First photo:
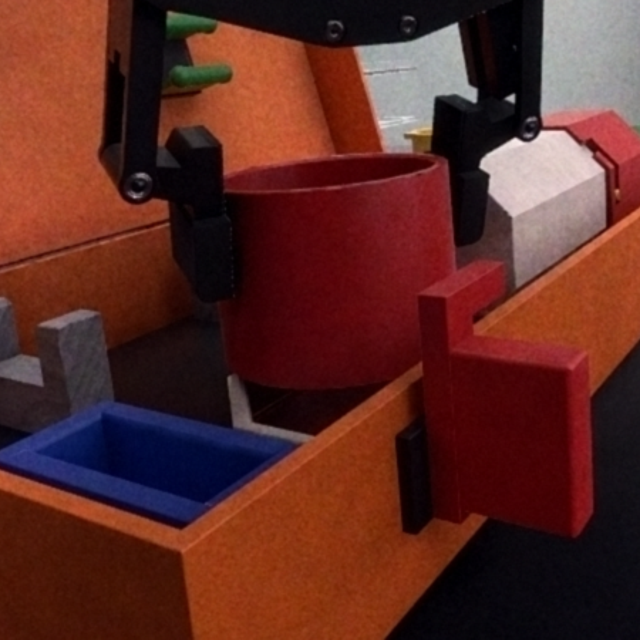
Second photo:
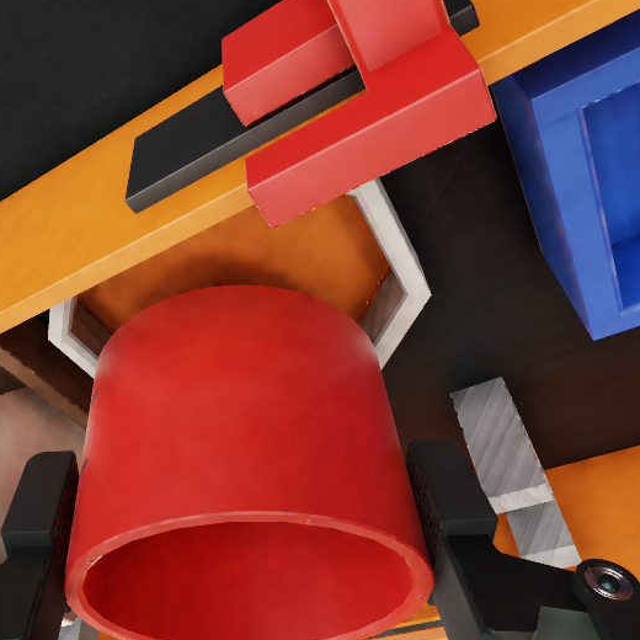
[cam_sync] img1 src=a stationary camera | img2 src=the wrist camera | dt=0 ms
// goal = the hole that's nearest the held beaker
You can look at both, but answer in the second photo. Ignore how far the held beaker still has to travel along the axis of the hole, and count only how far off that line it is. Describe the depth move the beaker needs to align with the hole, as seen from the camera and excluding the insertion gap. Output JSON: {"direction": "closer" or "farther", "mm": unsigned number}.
{"direction": "closer", "mm": 16.5}

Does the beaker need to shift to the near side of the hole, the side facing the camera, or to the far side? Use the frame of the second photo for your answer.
near

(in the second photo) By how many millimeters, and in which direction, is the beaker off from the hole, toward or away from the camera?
16.5 mm away from the camera
